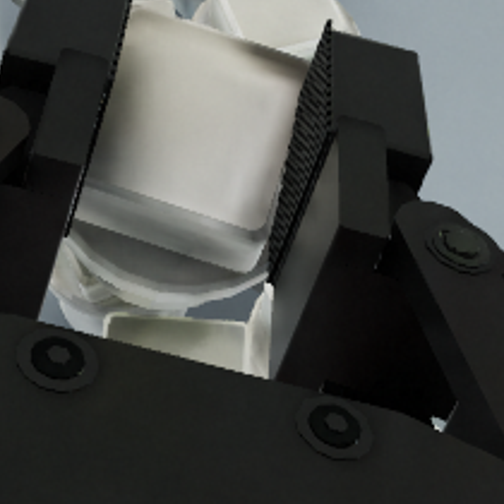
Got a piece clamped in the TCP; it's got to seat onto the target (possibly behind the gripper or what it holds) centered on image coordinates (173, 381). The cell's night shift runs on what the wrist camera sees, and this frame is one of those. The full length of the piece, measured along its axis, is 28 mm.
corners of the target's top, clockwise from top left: (106, 307), (251, 318), (245, 460), (90, 448)
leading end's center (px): (164, 225)
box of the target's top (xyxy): [90, 307, 251, 460]
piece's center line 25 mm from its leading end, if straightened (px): (174, 91)
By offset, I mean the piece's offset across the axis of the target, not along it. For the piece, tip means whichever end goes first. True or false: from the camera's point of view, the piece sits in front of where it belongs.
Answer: False
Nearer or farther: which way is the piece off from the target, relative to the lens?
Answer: Farther
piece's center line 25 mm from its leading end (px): (191, 131)
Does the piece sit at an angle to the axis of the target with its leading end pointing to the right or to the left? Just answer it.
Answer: left
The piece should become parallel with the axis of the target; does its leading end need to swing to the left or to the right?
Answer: right
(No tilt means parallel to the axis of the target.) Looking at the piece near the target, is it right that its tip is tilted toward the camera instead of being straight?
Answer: No
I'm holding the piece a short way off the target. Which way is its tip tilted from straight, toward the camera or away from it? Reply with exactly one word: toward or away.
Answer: away
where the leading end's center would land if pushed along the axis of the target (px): (155, 344)
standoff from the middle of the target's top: 29.3 mm
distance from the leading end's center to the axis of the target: 5.4 mm
